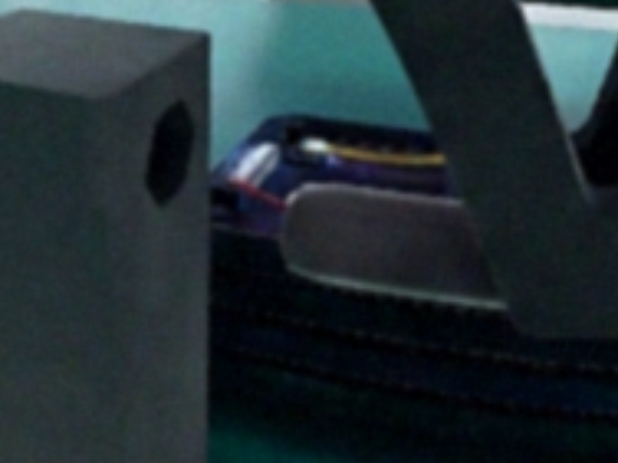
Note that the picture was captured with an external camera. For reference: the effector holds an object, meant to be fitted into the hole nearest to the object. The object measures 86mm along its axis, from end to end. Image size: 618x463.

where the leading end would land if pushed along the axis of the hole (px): (180, 203)
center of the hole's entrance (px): (171, 154)
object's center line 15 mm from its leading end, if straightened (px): (430, 249)

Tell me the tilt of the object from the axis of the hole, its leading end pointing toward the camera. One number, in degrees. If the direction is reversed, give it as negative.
0.9

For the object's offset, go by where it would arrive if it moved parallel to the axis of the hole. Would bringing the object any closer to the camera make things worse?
No
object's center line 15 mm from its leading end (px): (430, 248)

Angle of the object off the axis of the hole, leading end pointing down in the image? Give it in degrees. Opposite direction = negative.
0.5

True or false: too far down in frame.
True

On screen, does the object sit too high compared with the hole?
No
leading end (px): (288, 225)
